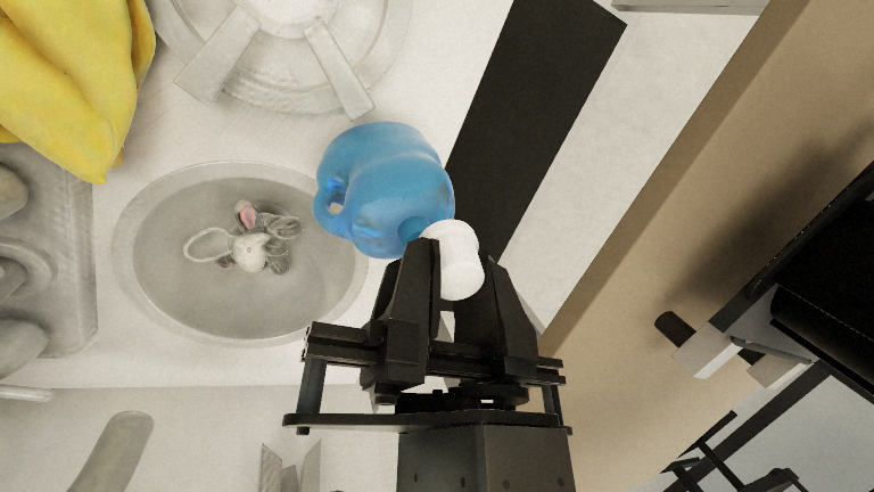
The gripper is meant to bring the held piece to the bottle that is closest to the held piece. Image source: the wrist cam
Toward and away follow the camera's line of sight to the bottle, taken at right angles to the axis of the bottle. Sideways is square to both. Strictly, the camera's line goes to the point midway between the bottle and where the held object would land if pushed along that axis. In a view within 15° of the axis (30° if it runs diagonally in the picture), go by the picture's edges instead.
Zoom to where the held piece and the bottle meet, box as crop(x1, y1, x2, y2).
crop(380, 170, 530, 320)
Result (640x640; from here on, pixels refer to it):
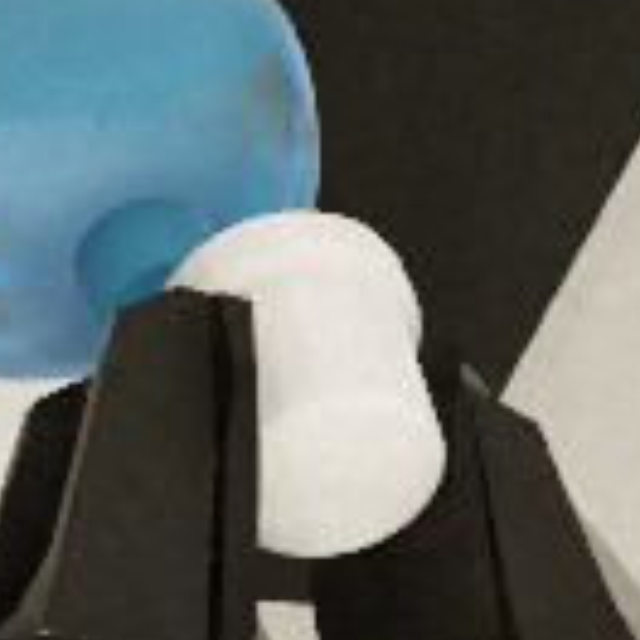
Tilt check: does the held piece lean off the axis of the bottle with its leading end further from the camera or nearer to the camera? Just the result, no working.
nearer
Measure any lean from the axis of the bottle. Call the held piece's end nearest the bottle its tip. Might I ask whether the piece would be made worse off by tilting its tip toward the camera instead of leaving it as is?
Yes
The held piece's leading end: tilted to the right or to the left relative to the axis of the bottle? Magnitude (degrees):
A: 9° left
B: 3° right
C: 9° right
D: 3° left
C
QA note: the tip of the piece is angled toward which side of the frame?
Right
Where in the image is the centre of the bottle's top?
(177, 325)
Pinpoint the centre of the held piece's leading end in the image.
(280, 314)
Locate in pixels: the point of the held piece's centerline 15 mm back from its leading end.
(315, 417)
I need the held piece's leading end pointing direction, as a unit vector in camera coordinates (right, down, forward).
[-0.19, -0.63, 0.75]
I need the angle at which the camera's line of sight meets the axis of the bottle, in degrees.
37
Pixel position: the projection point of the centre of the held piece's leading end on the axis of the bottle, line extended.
(184, 338)
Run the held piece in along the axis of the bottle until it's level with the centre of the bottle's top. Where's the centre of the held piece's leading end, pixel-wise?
(273, 301)
